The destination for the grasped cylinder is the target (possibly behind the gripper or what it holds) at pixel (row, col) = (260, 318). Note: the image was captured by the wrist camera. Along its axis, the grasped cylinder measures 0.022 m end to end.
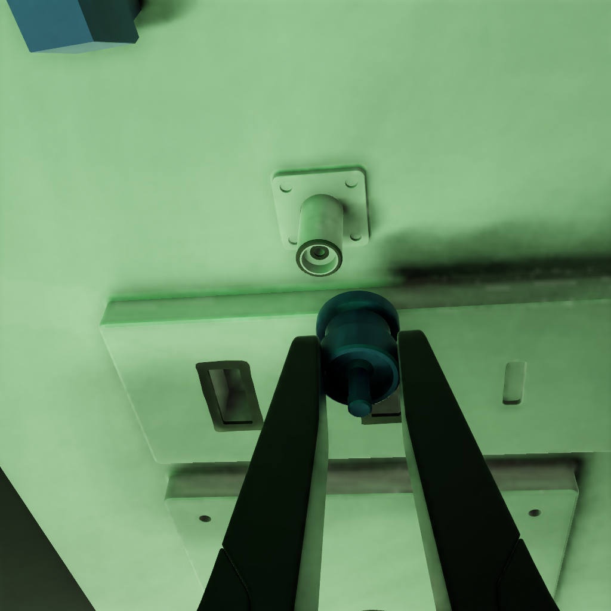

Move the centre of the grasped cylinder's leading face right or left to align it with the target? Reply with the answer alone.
left
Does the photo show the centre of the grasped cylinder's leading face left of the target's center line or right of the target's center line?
right
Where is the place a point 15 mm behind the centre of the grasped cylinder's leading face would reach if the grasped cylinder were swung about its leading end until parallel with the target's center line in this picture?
(357, 385)
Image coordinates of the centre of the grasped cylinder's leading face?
(357, 322)
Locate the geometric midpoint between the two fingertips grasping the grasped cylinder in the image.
(351, 343)
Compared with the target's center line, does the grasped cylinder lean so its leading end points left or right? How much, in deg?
0°
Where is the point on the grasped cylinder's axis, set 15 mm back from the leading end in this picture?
(358, 378)
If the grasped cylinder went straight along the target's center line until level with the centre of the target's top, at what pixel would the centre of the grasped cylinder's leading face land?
(357, 295)
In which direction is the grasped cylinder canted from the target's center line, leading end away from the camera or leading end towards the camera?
away
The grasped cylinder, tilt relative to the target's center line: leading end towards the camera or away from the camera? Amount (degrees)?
6° away
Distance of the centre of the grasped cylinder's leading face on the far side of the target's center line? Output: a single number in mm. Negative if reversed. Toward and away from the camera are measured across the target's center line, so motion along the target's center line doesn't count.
8
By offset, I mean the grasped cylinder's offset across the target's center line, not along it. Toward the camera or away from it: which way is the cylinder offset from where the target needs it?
Away
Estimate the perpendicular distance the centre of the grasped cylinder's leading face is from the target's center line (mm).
11
